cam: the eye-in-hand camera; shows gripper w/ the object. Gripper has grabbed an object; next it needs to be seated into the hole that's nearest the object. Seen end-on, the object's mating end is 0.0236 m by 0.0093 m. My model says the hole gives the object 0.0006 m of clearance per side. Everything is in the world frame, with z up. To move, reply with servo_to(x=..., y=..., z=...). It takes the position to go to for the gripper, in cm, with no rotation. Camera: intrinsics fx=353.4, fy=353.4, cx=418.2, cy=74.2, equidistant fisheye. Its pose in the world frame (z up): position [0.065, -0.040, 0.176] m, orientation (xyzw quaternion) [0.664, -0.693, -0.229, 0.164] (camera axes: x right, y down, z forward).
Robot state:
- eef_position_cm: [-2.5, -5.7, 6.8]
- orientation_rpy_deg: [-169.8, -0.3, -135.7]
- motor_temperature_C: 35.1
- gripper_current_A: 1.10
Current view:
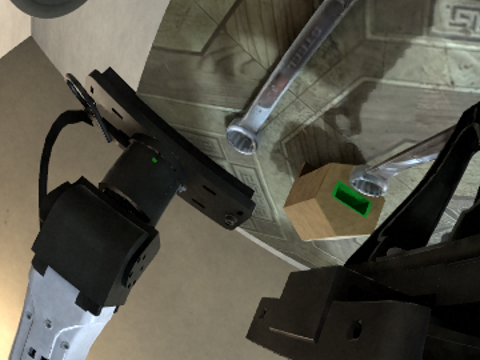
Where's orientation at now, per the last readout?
[-169.8, -0.3, -135.7]

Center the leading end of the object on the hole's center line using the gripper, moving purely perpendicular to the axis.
servo_to(x=-3.0, y=-5.9, z=7.4)
